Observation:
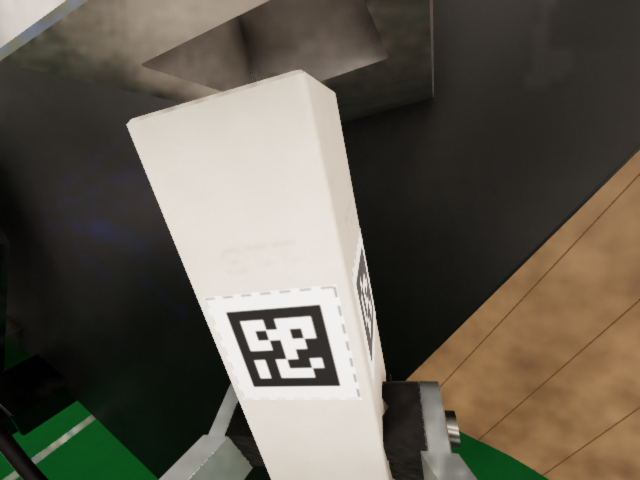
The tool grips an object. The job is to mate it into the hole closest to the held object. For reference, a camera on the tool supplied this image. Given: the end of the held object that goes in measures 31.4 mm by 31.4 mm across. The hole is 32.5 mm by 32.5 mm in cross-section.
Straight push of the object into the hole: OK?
Not yet. Tilt the object's rear end 2 degrees to the left and 8 degrees toward the viewer, pivoting on its leading end. Roll it 9 degrees anticlockwise, as seen from its rear end. Shift the object 8 mm to the right and 6 mm toward the viewer. Then push it straight in.
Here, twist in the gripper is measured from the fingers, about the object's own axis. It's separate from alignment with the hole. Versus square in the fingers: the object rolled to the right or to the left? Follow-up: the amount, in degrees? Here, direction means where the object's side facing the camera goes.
1 degree right
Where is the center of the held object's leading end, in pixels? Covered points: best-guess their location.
(247, 102)
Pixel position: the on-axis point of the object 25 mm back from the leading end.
(279, 221)
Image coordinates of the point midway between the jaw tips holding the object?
(333, 390)
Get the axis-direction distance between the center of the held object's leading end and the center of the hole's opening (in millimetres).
4
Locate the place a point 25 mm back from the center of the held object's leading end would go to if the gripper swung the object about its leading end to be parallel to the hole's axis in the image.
(275, 224)
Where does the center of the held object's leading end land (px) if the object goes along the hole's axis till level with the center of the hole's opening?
(242, 81)
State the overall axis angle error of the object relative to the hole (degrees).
8
